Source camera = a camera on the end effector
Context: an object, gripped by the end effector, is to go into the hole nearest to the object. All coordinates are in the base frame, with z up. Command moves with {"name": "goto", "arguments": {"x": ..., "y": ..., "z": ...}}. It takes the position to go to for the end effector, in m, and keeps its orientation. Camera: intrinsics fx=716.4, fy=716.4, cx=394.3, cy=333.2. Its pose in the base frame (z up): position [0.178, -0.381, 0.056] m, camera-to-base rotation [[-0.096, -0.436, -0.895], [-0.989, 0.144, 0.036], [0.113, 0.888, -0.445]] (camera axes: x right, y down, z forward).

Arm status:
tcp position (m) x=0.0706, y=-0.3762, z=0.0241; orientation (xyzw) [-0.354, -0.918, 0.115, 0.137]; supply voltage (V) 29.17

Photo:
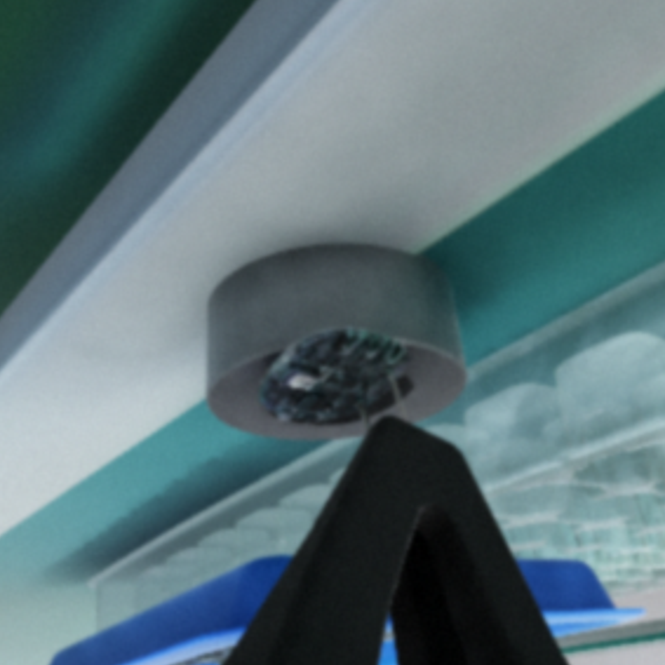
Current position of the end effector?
x=0.0706, y=-0.3762, z=0.0241
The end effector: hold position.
{"name": "goto", "arguments": {"x": 0.0706, "y": -0.3762, "z": 0.0241}}
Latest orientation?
[-0.354, -0.918, 0.115, 0.137]
